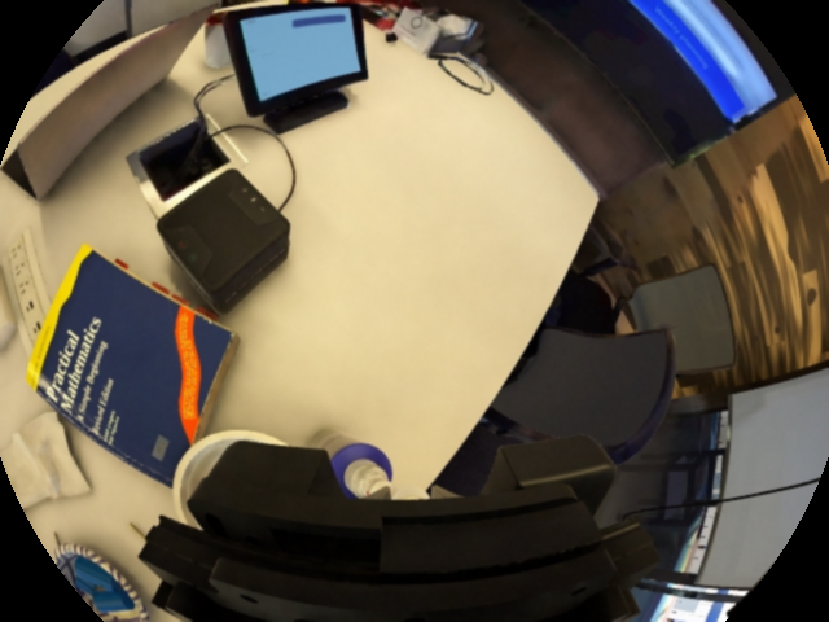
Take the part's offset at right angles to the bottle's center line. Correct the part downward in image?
No
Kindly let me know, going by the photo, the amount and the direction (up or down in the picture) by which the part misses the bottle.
Down, 2.7 mm
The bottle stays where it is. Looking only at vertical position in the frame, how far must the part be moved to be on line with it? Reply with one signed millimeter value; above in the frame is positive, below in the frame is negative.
+2.7 mm
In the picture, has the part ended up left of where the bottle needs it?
No
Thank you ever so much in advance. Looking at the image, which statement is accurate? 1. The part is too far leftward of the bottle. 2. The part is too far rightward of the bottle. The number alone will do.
2
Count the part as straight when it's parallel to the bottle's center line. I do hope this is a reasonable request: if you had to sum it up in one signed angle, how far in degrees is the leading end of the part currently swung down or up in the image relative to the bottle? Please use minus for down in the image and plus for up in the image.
-8°
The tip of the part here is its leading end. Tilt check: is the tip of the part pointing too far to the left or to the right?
right
